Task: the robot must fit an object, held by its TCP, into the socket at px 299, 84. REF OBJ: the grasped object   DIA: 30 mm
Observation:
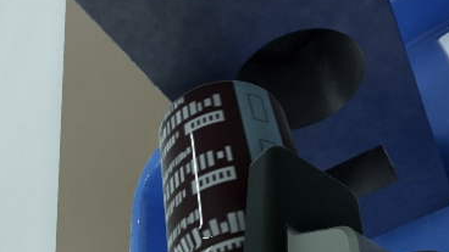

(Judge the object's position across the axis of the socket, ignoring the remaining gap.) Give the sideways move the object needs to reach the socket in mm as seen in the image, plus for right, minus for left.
+21.4 mm
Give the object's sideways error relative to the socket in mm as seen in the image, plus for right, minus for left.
-21.4 mm
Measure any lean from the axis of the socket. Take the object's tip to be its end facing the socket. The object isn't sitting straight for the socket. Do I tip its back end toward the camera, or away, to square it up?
Away
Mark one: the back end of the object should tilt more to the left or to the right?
right
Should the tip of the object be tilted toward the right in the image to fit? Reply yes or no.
no
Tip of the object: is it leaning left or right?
Right.
